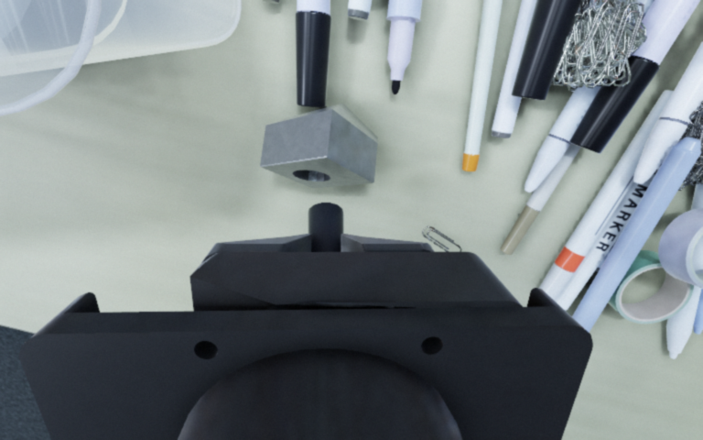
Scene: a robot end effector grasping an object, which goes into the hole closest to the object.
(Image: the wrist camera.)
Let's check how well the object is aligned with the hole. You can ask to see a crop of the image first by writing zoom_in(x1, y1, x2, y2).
zoom_in(280, 160, 400, 280)
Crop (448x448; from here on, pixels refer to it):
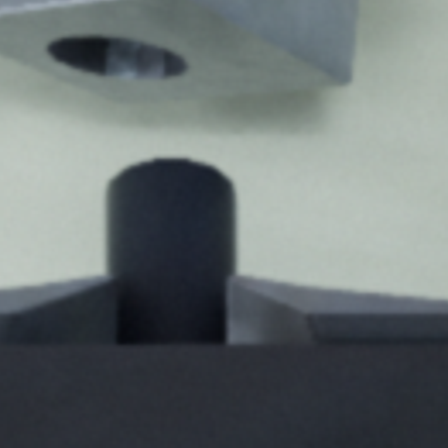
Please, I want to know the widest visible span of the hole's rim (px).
142 px
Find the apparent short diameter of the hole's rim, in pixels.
39 px
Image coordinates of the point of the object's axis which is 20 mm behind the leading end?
(171,324)
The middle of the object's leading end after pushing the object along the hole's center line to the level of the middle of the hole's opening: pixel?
(183,75)
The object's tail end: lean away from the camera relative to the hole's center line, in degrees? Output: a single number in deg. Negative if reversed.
-23.8
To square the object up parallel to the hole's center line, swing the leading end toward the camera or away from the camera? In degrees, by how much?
Toward, 23.8°
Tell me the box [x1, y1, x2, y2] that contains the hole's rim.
[46, 36, 187, 79]
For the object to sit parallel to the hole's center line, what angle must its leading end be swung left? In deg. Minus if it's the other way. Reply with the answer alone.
-5.0
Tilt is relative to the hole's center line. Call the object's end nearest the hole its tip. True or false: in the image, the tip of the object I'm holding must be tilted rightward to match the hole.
True
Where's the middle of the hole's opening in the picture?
(117,58)
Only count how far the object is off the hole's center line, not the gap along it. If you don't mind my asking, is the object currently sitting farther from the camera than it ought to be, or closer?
farther
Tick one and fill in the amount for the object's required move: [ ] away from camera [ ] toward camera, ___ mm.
Toward camera, 4.1 mm
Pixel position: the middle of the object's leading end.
(170,195)
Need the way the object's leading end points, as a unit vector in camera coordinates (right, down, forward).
[-0.05, -0.84, 0.54]
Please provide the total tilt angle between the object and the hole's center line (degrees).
24.3°
